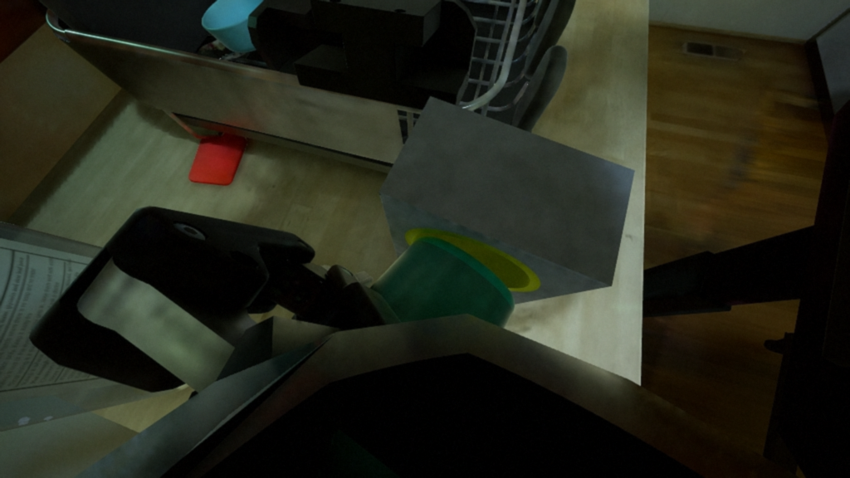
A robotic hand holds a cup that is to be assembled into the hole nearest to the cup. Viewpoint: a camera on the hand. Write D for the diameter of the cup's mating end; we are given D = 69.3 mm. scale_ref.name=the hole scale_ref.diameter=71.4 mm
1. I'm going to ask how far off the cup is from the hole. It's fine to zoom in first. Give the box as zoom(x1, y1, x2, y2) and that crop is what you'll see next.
zoom(370, 140, 590, 360)
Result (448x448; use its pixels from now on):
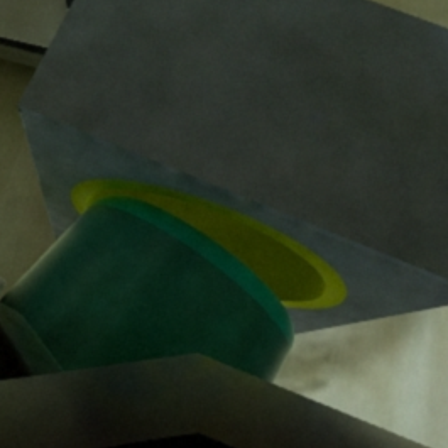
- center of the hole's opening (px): (198, 250)
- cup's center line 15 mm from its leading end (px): (159, 312)
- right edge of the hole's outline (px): (319, 297)
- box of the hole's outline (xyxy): [86, 189, 325, 301]
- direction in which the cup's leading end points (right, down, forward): [0.60, -0.75, 0.27]
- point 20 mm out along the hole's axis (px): (174, 314)
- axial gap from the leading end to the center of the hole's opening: 0.76 cm
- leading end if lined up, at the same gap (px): (189, 274)
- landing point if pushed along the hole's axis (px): (200, 243)
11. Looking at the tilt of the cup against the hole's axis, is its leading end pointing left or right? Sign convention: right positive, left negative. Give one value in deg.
+14.1
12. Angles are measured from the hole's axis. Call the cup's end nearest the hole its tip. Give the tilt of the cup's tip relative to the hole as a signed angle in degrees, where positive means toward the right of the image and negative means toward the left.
+14.1°
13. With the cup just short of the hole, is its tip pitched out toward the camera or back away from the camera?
Back away from the camera
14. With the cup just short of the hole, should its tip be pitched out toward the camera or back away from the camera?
Out toward the camera
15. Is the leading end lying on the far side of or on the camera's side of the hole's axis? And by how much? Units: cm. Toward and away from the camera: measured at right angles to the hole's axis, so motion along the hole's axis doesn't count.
0.71 cm to the camera's side
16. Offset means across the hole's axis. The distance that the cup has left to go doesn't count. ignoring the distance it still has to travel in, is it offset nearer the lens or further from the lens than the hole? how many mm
nearer the lens, 7.1 mm
